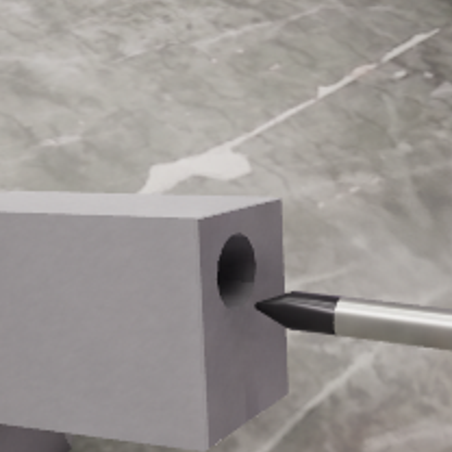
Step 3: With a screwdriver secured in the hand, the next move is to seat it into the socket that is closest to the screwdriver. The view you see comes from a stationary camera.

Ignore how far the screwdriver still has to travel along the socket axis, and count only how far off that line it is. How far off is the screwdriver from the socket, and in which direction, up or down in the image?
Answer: 5.0 mm down
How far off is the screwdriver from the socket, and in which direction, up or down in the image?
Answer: 5.0 mm down
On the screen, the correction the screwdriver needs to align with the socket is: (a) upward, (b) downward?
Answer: (a) upward
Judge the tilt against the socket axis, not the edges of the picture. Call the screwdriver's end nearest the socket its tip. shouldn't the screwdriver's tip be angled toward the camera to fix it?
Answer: no
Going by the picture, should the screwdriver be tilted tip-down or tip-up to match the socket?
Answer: tip-down
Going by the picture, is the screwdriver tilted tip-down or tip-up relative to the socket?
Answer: tip-up
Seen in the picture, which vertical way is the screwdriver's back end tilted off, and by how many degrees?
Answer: Down, 2.6°
